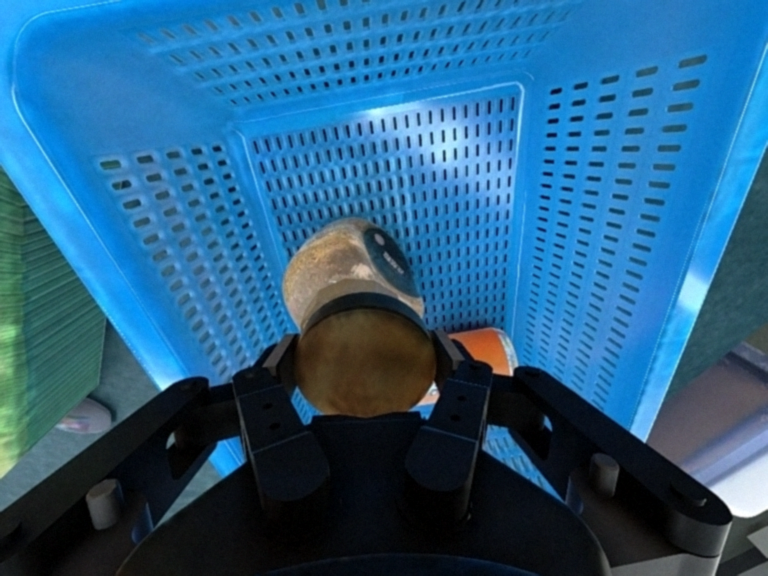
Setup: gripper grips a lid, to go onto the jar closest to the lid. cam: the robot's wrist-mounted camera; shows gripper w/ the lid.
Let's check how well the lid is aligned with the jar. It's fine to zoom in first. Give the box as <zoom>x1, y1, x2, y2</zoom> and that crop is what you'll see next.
<zoom>230, 230, 480, 480</zoom>
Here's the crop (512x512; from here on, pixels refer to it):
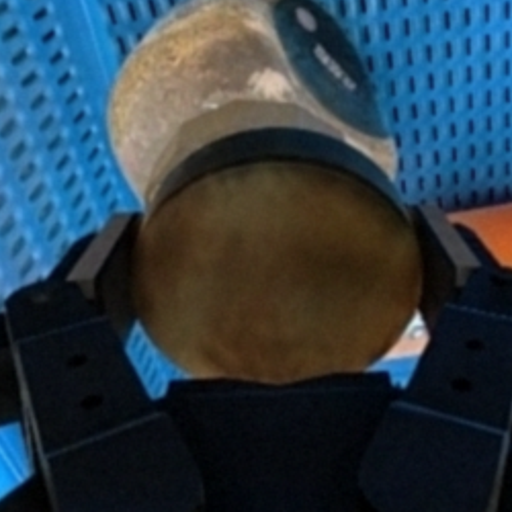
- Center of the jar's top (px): (257, 224)
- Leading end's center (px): (278, 245)
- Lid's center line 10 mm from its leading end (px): (278, 270)
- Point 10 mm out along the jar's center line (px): (257, 249)
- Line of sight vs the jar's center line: 37 degrees
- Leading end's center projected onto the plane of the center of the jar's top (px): (277, 226)

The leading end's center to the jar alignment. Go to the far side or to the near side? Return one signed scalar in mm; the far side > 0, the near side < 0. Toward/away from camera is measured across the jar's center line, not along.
-1

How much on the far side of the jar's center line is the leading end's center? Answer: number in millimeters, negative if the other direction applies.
1

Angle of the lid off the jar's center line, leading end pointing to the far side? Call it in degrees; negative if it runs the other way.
5

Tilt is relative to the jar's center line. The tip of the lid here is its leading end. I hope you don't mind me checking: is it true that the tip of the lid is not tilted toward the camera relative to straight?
Yes
